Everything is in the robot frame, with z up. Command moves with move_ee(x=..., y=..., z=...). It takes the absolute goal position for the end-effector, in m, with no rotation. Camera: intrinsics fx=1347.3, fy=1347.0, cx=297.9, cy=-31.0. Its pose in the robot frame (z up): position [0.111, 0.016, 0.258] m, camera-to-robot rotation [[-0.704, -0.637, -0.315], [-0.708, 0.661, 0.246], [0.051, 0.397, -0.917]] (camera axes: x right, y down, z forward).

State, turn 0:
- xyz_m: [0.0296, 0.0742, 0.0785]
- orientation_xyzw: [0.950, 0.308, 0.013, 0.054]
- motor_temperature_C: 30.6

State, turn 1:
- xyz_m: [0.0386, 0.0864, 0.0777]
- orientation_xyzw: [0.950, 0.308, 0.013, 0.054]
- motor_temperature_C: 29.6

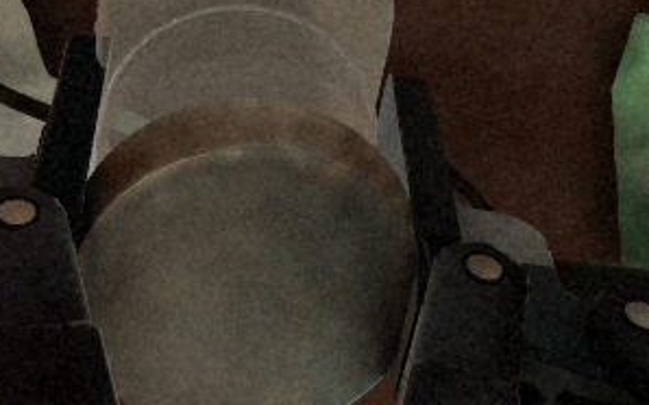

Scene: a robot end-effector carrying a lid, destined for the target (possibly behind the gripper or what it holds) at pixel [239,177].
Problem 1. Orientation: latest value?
[0.950, 0.308, 0.013, 0.054]
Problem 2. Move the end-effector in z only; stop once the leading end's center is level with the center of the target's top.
move_ee(x=0.0386, y=0.0864, z=0.0727)
